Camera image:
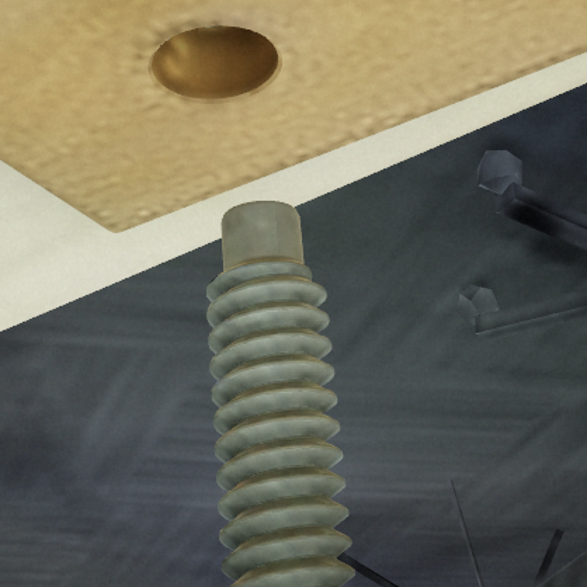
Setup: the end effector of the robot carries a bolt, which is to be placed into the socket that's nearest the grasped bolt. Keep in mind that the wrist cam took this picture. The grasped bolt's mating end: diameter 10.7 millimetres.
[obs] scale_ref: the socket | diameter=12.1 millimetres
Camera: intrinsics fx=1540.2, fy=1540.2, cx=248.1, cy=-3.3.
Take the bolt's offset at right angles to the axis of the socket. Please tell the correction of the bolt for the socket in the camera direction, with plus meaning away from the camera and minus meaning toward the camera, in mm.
-5.9 mm

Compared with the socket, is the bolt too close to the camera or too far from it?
Too far

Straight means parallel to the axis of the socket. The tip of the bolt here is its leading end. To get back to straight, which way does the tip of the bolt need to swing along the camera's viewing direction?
Away from the camera

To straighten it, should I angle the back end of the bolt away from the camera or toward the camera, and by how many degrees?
Toward the camera, 6 degrees

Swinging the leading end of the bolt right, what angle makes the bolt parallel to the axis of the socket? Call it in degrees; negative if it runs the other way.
0
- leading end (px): (259, 214)
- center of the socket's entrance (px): (215, 66)
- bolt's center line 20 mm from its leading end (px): (276, 426)
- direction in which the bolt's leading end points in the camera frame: [-0.07, -0.85, 0.53]
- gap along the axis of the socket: 13.2 mm
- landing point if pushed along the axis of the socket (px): (249, 98)
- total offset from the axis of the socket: 6.7 mm
